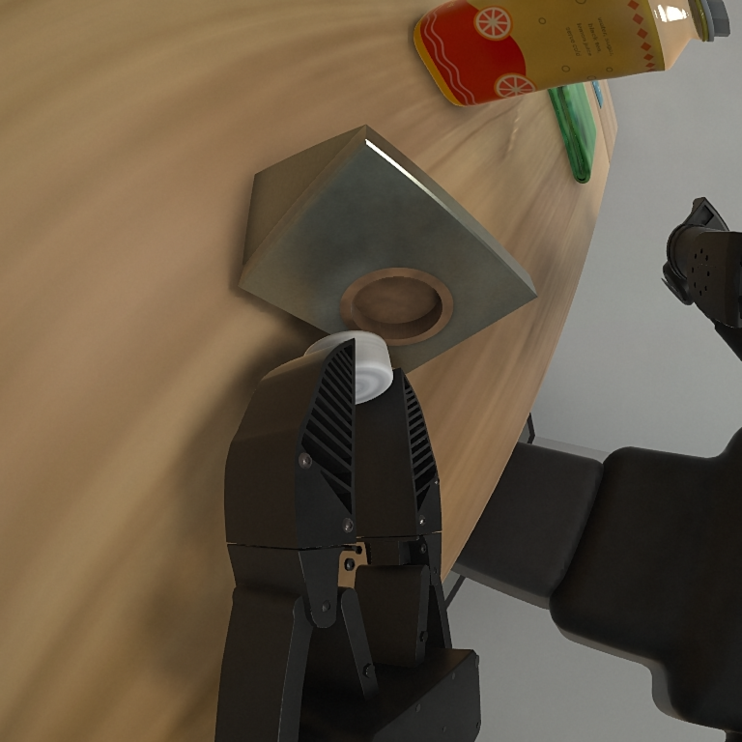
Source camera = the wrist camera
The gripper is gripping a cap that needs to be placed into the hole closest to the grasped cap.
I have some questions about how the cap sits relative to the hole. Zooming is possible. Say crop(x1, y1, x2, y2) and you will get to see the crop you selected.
crop(140, 220, 460, 540)
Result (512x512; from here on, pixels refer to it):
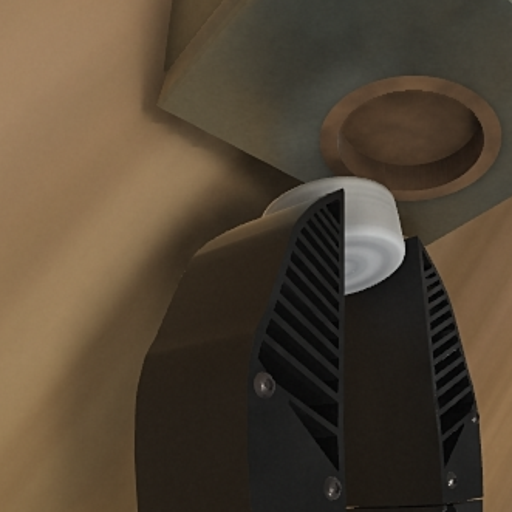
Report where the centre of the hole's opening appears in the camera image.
(410, 144)
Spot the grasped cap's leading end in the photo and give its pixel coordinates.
(328, 217)
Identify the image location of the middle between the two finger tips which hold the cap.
(333, 229)
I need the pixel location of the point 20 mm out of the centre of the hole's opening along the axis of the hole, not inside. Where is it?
(414, 219)
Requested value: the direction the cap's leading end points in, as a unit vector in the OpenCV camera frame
[-0.22, -0.85, 0.48]
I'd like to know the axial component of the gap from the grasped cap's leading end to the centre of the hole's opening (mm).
8.3
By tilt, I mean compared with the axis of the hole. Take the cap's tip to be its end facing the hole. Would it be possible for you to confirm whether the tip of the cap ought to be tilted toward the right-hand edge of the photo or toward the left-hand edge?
It ought to be tilted toward the right-hand edge.
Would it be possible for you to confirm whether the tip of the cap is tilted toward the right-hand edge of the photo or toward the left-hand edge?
It is tilted toward the left-hand edge.
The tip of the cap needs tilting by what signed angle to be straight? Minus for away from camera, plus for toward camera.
-4.5°
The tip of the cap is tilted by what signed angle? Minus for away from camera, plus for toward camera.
+4.5°
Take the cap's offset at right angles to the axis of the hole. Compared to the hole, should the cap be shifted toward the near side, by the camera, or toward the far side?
Toward the near side, 15.5 mm.
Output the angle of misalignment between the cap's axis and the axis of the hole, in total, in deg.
13.5
